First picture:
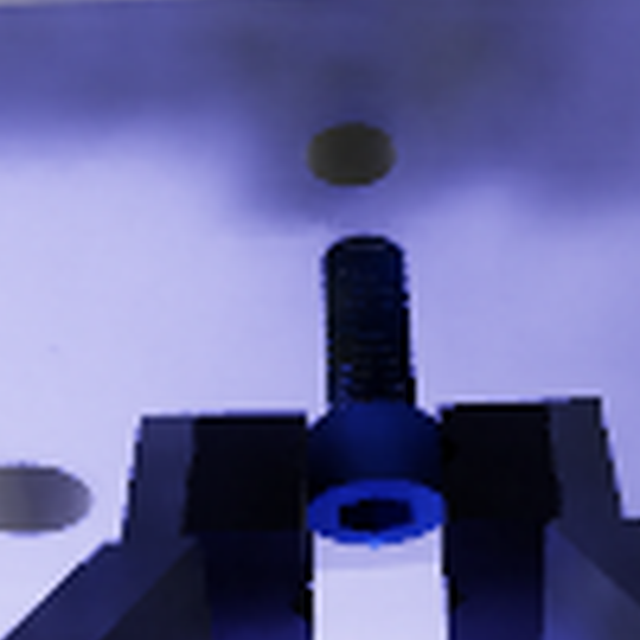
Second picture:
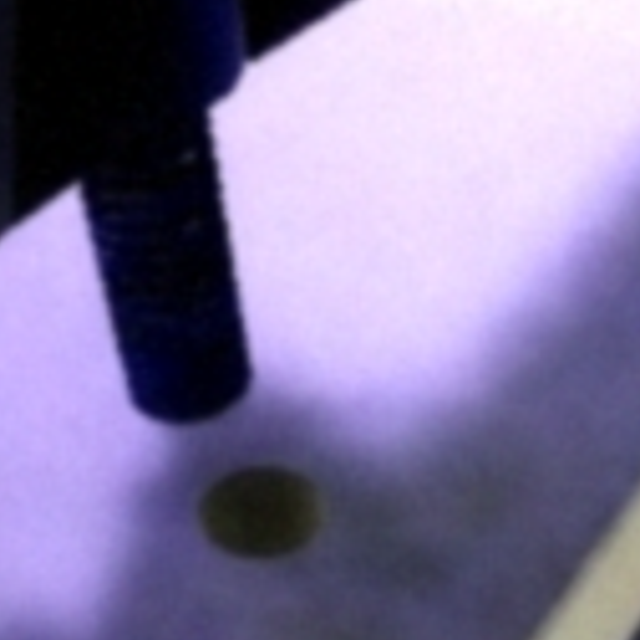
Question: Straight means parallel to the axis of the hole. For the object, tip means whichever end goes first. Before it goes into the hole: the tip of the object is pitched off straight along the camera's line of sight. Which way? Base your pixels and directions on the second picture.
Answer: Toward the lens
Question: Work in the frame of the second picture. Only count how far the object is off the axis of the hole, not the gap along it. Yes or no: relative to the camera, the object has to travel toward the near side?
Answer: Yes
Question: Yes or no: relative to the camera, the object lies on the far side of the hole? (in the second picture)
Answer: Yes
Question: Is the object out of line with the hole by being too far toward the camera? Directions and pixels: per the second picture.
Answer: No
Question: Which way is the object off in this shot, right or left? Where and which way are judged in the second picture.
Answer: It's off to the left.
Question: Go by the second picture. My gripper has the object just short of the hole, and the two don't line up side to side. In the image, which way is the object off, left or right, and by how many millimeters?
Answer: Left, 3.7 mm
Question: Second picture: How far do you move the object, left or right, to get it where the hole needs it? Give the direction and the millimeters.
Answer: 3.7 mm right
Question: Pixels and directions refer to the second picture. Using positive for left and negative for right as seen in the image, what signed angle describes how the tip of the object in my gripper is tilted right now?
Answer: -2.8°
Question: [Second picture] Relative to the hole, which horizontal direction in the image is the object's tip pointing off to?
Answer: Right
